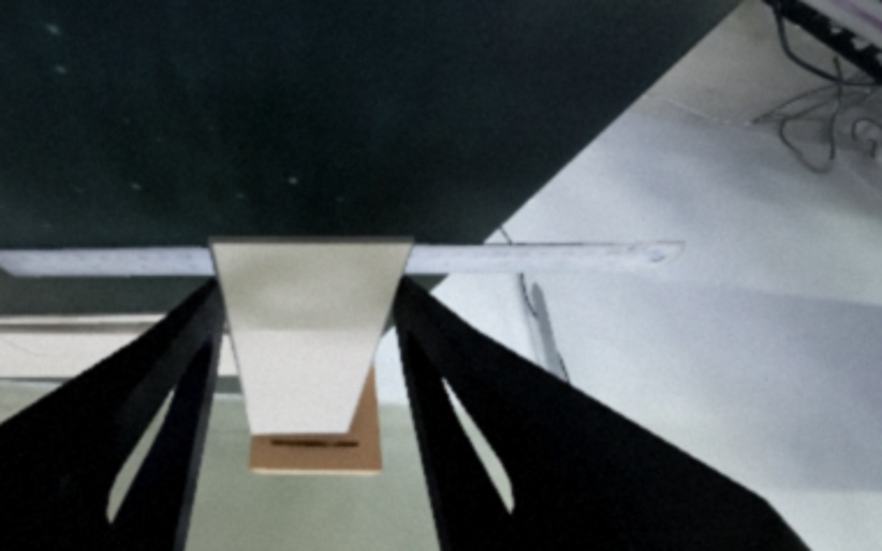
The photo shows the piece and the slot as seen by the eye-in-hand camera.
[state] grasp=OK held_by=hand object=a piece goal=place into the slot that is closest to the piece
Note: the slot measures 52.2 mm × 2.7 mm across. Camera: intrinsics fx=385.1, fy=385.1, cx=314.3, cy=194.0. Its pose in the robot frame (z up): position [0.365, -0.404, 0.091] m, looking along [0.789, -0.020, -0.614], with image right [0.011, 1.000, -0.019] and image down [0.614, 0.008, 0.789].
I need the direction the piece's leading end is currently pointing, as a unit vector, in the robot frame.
[0.99, -0.05, 0.15]
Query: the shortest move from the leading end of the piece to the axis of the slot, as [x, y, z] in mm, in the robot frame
[0.0, 7.6, 2.4]
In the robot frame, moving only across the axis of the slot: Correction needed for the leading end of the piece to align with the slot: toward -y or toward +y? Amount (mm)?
+y, 7.6 mm
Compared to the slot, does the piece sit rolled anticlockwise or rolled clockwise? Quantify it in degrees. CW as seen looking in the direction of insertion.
Anticlockwise, 2°
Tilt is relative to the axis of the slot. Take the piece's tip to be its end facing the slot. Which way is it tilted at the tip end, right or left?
left
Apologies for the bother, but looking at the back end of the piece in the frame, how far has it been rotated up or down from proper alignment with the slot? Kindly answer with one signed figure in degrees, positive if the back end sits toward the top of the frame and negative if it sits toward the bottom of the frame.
+8°
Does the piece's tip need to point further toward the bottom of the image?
No
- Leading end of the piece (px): (299, 431)
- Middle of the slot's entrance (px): (314, 443)
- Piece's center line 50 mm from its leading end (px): (302, 398)
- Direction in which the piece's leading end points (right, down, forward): [-0.05, 0.72, 0.69]
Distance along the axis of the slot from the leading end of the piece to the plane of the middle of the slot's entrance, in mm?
Unclear when looking along the axis: about 12 to 40 mm. A look from the side would help.
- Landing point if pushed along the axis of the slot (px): (302, 438)
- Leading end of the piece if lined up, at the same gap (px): (313, 437)
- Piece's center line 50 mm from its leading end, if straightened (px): (295, 417)
